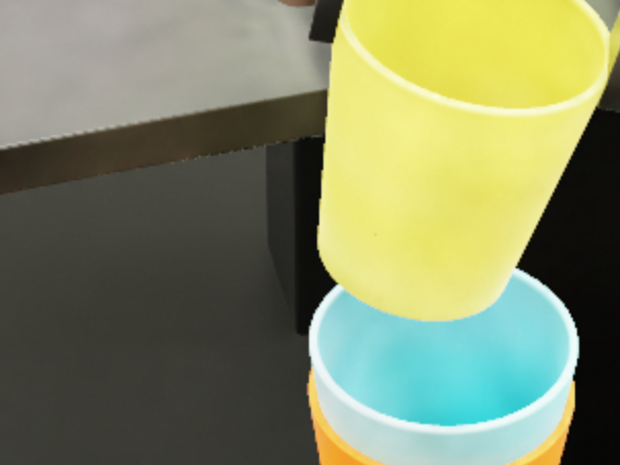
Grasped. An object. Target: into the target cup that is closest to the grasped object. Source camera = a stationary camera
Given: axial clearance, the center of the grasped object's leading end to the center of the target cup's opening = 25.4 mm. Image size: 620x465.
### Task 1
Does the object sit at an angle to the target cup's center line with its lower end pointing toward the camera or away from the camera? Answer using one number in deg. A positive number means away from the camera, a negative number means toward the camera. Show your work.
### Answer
If it were straight, the object would be seen about 50° from end-on
It's seen about 53° from end-on
Its tail end leans 53 - 50 = 3° away from the camera, so its lower end points toward the camera
=> -3
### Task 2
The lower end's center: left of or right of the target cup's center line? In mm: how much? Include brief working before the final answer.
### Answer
Lower end at [411, 261], target cup at [443, 339]
Gap along the axis ≈ 25.4 mm
Pushed straight in, it lands at [409, 328]
Its miss has a component of 34.5 px left
Scale that way ≈ 3.42 px/mm
Offset = 34.5 / 3.42 = 10.1 mm
=> Left, 10.1 mm
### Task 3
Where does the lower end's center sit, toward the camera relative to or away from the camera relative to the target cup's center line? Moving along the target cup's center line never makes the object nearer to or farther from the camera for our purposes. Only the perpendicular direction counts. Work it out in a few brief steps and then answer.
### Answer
Lower end at [411, 261], target cup at [443, 339]
Gap along the axis ≈ 25.4 mm
Pushed straight in, it lands at [409, 328]
Its miss has a component of 9.7 px away from the camera
Scale that way ≈ 2.27 px/mm
Offset = 9.7 / 2.27 = 4.3 mm
=> Away
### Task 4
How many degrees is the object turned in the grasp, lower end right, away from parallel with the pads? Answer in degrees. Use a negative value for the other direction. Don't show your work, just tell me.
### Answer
0
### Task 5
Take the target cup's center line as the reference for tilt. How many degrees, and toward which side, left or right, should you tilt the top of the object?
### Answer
11 degrees, left
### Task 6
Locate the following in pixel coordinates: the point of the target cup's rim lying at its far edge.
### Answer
[445, 257]
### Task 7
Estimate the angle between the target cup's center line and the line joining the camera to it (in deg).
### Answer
49°
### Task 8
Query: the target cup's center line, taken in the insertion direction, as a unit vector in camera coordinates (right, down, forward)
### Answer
[-0.02, 0.78, 0.62]
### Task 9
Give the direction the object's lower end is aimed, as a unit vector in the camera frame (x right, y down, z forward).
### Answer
[-0.21, 0.79, 0.57]
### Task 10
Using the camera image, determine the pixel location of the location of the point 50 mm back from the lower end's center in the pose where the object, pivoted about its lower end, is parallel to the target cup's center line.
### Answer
[415, 125]
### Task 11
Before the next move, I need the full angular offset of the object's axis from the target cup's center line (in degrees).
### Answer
11°
